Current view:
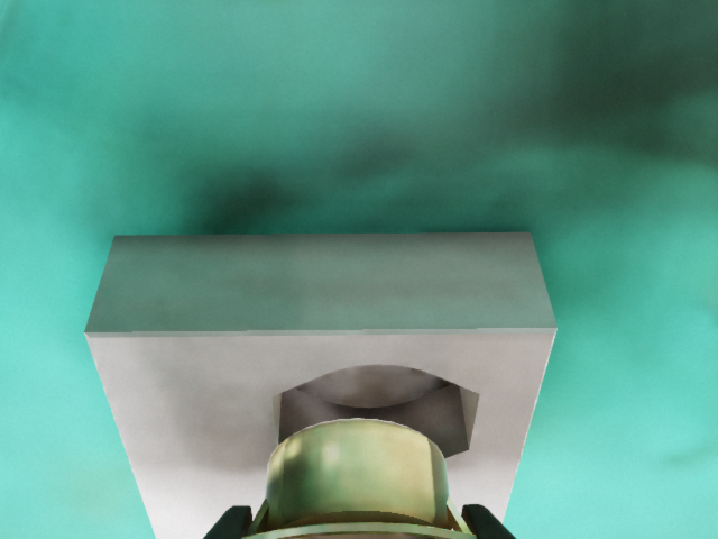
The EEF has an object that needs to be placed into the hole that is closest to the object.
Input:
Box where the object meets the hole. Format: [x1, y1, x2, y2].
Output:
[200, 159, 580, 539]
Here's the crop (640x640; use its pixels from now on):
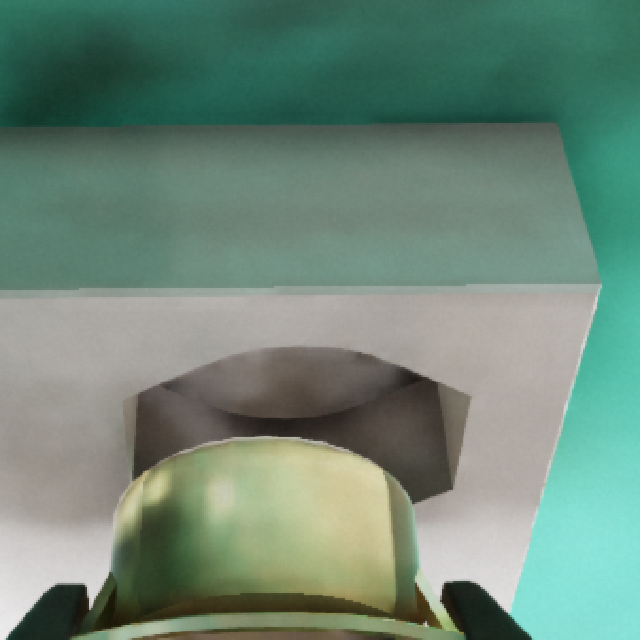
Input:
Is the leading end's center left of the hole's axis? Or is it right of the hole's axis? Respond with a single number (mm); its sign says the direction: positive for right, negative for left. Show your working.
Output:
Leading end at (263, 499), hole at (294, 447)
Gap along the axis ≈ 4.0 mm
Pushed straight in, it lands at (262, 461)
Its miss has a component of 32.6 px left
Scale that way ≈ 11.02 px/mm
Offset = 32.6 / 11.02 = 3.0 mm
Final answer: -3.0
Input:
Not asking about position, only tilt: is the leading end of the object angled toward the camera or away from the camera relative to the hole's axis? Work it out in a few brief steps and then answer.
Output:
If it were straight, the object would be seen about 57° from end-on
It's seen about 62° from end-on
Its rear end leans 62 - 57 = 5° away from the camera, so its leading end points toward the camera
Final answer: toward
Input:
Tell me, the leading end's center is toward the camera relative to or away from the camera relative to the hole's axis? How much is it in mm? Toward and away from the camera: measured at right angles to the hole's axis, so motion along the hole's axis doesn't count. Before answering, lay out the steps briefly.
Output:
Leading end at (263, 499), hole at (294, 447)
Gap along the axis ≈ 4.0 mm
Pushed straight in, it lands at (262, 461)
Its miss has a component of 13.3 px away from the camera
Scale that way ≈ 6.43 px/mm
Offset = 13.3 / 6.43 = 2.1 mm
Final answer: away, 2.1 mm
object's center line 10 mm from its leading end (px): (265, 608)
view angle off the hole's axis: 55°
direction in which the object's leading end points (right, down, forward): [-0.02, -0.75, 0.66]
